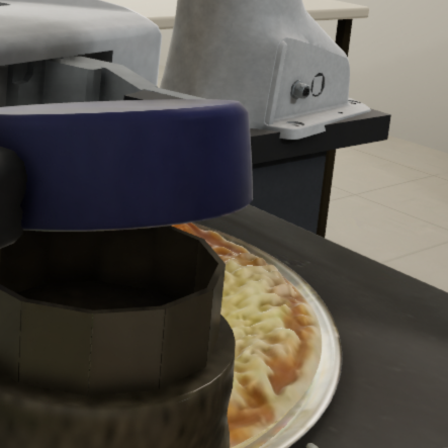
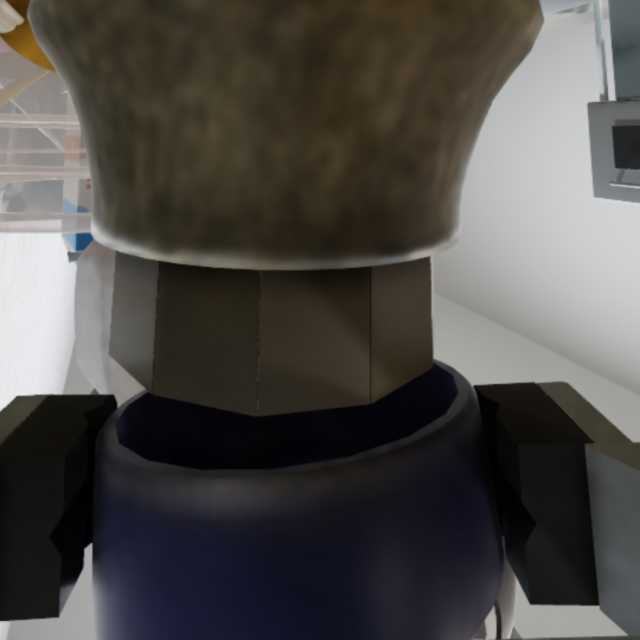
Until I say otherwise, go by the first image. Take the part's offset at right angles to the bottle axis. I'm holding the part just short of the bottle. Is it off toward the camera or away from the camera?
It's off away from the camera.
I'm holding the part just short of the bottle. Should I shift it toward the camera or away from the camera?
I should shift it toward the camera.
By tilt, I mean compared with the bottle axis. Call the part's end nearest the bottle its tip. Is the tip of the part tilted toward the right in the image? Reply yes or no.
yes
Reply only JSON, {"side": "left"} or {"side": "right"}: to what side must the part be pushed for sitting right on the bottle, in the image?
{"side": "left"}
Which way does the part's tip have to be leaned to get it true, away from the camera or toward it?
Away
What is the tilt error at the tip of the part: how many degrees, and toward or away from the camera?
12° toward the camera
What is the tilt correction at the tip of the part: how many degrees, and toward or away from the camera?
12° away from the camera
